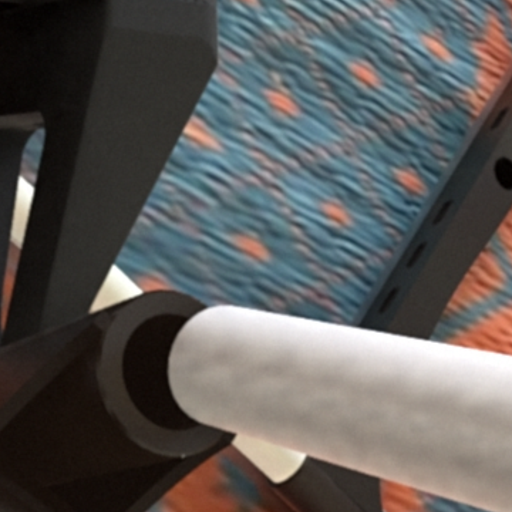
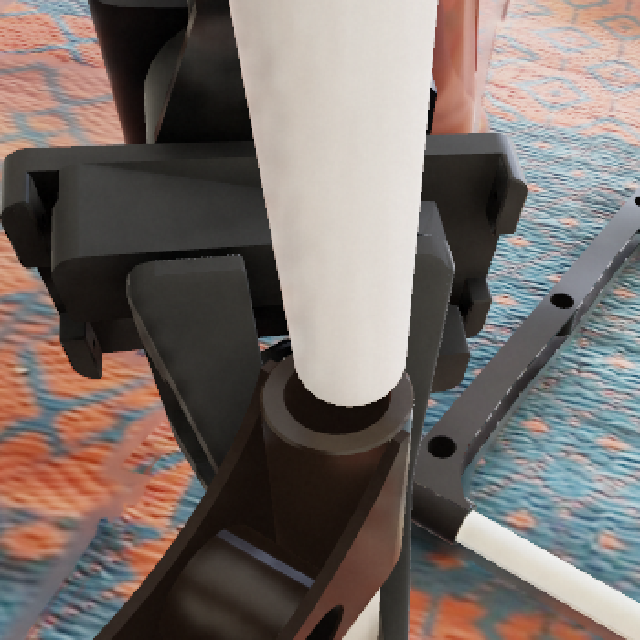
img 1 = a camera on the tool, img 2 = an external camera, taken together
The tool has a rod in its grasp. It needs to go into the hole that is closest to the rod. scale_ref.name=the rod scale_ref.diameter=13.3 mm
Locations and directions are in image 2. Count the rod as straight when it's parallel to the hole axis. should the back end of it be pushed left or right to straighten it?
right
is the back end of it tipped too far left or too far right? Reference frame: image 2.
left
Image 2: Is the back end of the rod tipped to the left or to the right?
left
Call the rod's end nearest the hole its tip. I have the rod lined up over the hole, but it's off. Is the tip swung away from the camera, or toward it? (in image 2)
Away from the camera.
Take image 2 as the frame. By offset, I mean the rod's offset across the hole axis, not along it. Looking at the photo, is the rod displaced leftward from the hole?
No
